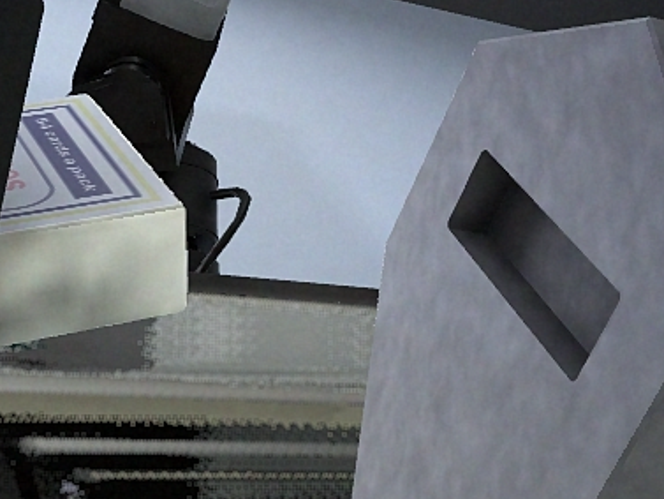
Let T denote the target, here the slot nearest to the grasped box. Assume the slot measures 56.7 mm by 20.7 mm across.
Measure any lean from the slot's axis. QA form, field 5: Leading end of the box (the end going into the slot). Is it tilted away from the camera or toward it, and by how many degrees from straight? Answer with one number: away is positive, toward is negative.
-5°
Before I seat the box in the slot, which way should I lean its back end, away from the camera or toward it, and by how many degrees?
Toward the camera, by 5 degrees.
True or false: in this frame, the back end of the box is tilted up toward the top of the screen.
False
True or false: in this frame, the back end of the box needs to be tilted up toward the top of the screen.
True
